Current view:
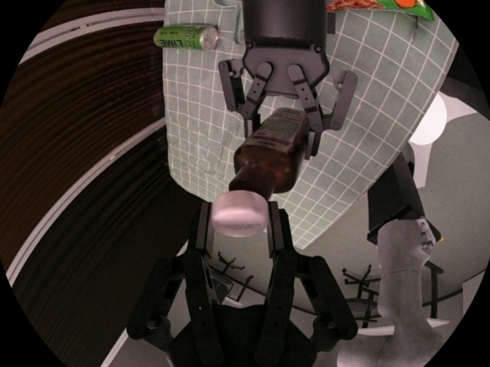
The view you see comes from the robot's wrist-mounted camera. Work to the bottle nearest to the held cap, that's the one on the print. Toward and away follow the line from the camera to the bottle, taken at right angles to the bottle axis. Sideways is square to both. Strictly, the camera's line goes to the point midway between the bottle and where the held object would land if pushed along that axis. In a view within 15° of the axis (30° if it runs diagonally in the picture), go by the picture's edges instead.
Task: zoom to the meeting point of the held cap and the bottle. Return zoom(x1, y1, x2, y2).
zoom(200, 150, 300, 250)
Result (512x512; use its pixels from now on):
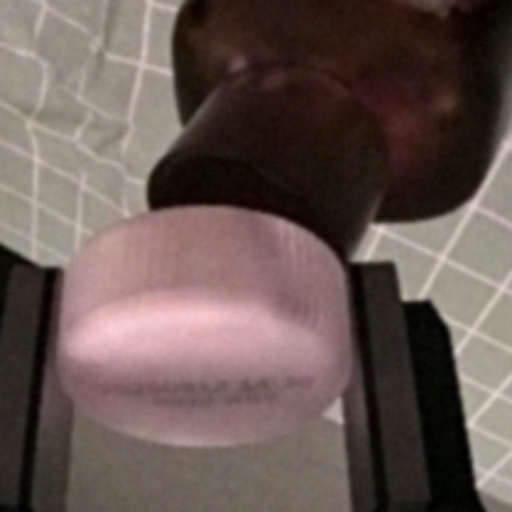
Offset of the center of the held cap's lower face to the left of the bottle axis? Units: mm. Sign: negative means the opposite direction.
0.0
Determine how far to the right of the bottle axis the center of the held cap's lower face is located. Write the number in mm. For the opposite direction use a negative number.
0.0
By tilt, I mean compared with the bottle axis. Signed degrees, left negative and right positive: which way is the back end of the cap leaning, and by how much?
+26.5°
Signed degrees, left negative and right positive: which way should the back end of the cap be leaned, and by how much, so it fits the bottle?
-26.5°
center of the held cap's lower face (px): (204,293)
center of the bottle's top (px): (242,233)
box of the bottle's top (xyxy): [146, 145, 346, 309]
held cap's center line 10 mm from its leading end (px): (204,352)
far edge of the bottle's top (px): (209,284)
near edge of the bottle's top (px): (282,171)
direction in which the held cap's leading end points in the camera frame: [-0.02, -0.75, 0.66]
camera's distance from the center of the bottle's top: 14.1 cm
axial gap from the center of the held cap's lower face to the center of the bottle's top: 13.3 mm
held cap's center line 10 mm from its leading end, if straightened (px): (172,343)
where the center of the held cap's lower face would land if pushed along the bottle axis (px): (243,232)
